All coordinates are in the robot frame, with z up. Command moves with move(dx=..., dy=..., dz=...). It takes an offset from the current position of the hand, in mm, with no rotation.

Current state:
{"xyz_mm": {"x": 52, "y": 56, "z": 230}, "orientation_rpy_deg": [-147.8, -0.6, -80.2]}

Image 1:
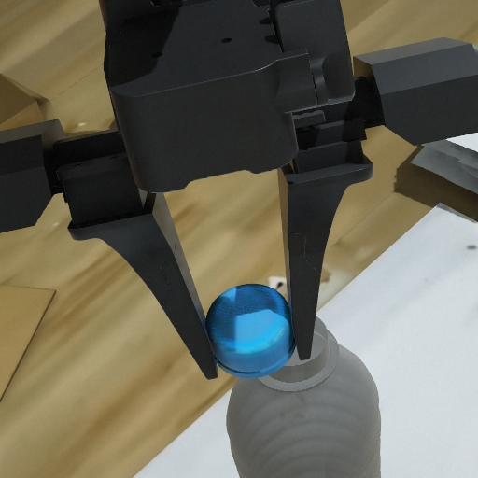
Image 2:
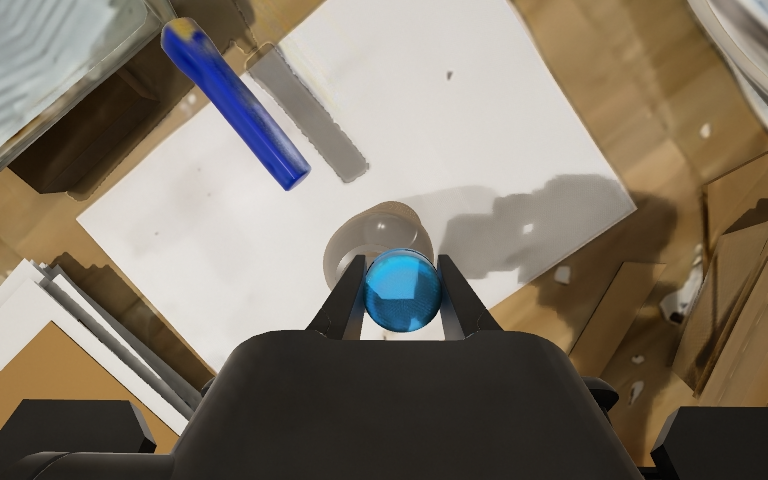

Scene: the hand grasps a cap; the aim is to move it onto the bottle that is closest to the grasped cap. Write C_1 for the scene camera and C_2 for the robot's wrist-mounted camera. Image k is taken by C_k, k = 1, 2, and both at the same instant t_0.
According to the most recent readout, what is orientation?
[-147.8, -0.6, -80.2]
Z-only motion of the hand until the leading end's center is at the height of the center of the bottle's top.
move(dx=0, dy=0, dz=-4)
